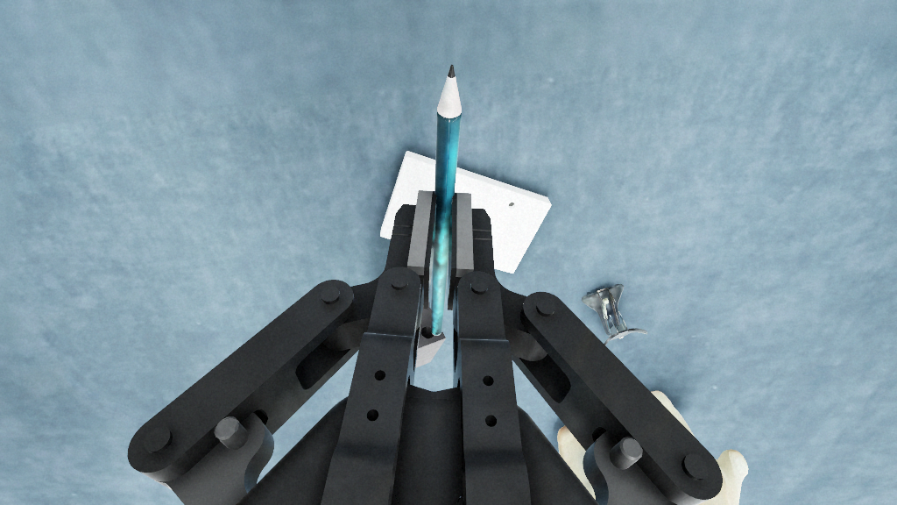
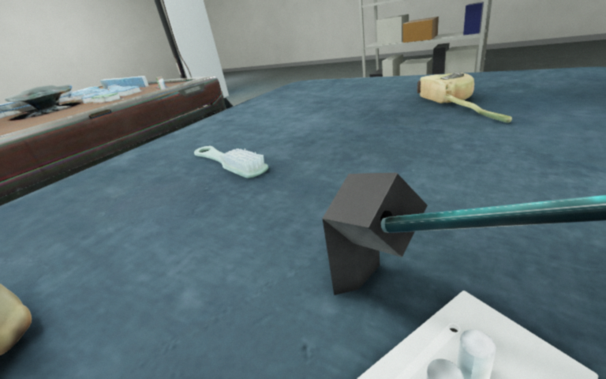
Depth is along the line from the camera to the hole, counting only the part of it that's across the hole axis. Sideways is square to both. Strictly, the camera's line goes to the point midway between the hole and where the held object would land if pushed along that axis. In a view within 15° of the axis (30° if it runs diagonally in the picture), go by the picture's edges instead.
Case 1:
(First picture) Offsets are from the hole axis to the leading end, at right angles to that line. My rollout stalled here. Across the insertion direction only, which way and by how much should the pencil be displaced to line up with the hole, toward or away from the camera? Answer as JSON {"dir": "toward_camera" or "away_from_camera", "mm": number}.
{"dir": "toward_camera", "mm": 2.4}
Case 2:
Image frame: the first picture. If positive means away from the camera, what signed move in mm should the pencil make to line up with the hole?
-2.4 mm
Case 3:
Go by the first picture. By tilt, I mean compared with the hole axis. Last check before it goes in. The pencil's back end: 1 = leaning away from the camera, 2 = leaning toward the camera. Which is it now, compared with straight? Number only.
2
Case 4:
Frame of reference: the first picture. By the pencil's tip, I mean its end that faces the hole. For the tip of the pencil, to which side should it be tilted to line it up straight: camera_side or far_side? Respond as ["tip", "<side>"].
["tip", "camera_side"]
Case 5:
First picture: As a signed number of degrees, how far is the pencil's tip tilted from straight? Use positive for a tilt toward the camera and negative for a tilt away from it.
-10.7°
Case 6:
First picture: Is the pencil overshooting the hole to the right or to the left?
right
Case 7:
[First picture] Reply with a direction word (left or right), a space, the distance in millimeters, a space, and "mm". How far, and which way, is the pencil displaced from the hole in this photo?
right 4.0 mm
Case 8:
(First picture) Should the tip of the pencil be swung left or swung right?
It should be swung left.
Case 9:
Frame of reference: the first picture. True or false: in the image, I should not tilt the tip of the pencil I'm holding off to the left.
False
